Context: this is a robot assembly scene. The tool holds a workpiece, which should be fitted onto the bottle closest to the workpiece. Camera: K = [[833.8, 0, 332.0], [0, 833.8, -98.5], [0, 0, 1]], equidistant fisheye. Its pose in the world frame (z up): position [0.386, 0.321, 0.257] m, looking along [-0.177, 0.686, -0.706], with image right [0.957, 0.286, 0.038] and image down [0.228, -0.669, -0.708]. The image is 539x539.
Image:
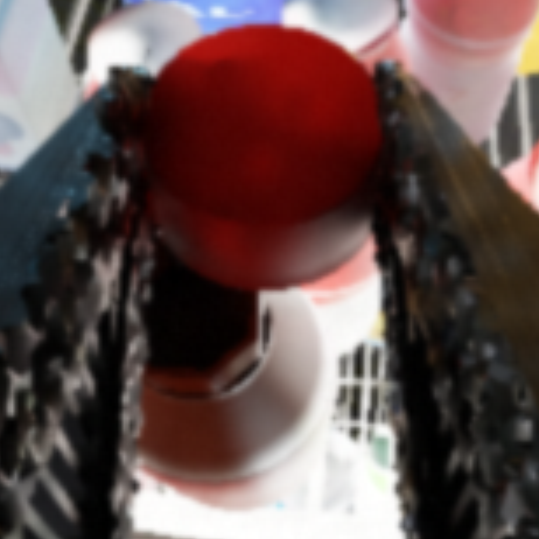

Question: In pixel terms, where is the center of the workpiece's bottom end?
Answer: [265, 182]
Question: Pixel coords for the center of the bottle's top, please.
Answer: [183, 303]
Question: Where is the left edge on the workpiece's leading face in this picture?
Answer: [147, 202]
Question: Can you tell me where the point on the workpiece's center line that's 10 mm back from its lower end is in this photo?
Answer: [264, 141]
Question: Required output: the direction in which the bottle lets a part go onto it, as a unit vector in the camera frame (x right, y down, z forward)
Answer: [-0.04, 0.71, 0.71]
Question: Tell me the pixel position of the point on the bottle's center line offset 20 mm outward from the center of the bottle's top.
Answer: [165, 258]
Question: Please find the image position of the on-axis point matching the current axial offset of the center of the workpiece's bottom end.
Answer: [158, 241]
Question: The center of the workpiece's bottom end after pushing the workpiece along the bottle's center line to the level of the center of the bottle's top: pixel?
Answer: [270, 253]
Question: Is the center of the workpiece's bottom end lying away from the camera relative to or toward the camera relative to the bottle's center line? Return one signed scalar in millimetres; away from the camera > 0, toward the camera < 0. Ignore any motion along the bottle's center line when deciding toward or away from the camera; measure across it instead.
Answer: 5.6
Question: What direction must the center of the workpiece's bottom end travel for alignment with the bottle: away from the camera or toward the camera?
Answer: Toward
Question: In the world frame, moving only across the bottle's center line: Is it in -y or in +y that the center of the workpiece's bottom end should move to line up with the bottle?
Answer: -y
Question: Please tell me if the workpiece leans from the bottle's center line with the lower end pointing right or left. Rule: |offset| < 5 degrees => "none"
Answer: none
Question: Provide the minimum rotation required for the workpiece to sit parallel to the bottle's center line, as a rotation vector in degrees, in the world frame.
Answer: [4, 1, 0]
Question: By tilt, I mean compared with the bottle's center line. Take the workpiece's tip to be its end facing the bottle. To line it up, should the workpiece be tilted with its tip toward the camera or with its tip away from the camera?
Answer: Tilt it 4° with its tip away from the camera.
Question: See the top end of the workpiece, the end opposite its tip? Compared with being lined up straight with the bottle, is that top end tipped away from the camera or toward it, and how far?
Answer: Away from the camera, 4 degrees.
